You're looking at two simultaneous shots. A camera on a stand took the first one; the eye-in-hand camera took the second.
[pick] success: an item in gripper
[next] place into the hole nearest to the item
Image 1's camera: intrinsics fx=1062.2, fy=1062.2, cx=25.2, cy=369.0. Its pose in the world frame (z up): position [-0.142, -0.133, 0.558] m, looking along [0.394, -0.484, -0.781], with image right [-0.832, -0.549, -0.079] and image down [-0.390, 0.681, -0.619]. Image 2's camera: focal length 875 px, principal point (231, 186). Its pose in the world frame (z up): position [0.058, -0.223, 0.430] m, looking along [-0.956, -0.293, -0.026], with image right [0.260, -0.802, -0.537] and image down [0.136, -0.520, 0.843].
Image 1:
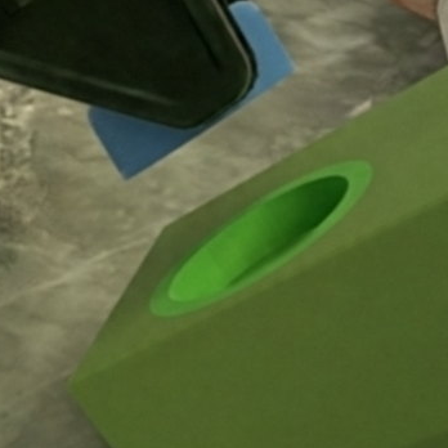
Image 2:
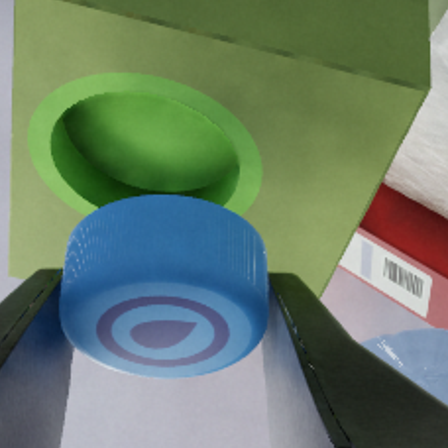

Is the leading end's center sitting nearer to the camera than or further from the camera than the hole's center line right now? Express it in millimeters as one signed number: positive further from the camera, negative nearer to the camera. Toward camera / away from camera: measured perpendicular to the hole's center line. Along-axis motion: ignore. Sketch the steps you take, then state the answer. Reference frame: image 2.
Image 2: leading end at (167, 259), hole at (144, 163)
Image 1: leading end at (208, 126), hole at (255, 237)
Let g be the gap along the axis, d the offset away from image 2's camera, and s the offset to the right in image 2
s ≈ 7.7 mm
In image 2 it looks 14.4 mm out along the axis: 0.75 g + 0.66 d - 0.02 s = 14.4
In image 1 it looks 19.9 mm out along the axis: 0.97 g - 0.1 d + 0.24 s = 19.9
Solving: g = 18.7 mm, d = 0.8 mm
So: 0.8

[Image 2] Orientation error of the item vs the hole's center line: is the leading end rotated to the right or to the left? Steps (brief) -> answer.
Leading end at (167, 259)
10 mm back along its center line: (164, 310)
If it were straight, that would be at (156, 310)
The difference has a component of 8.3 px to the right
At about 6.35 px/mm, that's 8.3 / 6.35 = 1.3 mm
Its back end leans asin(1.3 / 10) = 7° that way, so its leading end points to the left
So: Left

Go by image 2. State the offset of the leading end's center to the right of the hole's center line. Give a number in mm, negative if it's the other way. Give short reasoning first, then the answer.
Leading end at (167, 259), hole at (144, 163)
Gap along the axis ≈ 18.7 mm
Pushed straight in, it lands at (185, 176)
Its miss has a component of 43.1 px to the right
Scale that way ≈ 5.62 px/mm
Offset = 43.1 / 5.62 = 7.7 mm
So: 7.7

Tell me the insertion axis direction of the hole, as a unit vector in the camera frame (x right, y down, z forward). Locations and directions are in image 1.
[0.59, 0.77, 0.24]

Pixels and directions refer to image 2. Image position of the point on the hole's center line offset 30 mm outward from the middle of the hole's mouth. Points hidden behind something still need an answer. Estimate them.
(107, 302)

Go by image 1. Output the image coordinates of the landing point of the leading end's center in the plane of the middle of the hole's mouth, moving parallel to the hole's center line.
(268, 216)

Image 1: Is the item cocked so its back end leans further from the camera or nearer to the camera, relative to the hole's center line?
Further

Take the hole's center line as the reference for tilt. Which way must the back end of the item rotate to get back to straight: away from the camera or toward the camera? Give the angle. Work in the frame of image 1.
Toward the camera, 7°
